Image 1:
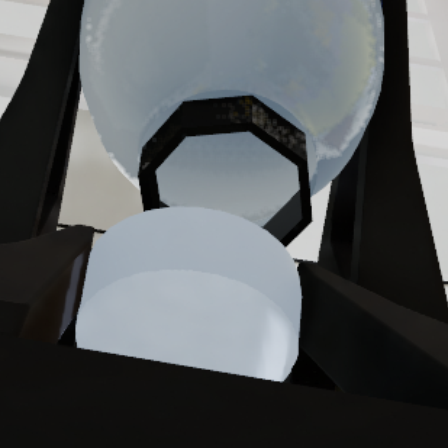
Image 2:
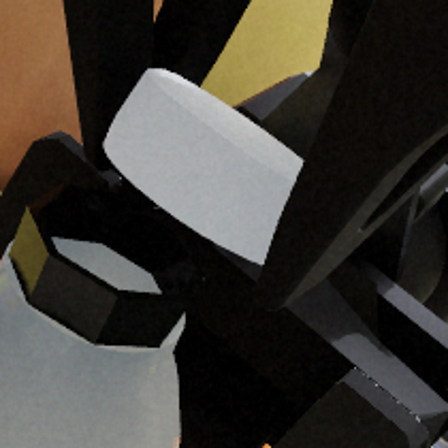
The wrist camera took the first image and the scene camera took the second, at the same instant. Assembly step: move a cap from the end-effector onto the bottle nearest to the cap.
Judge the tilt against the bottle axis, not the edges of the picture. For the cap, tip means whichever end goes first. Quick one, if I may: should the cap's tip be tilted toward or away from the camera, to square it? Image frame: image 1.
Away
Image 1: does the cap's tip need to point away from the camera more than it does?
yes
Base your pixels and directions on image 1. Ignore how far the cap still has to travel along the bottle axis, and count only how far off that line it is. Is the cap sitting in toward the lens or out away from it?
out
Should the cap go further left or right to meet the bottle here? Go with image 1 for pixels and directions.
right
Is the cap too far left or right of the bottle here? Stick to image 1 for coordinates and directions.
left
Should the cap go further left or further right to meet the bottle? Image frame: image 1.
right
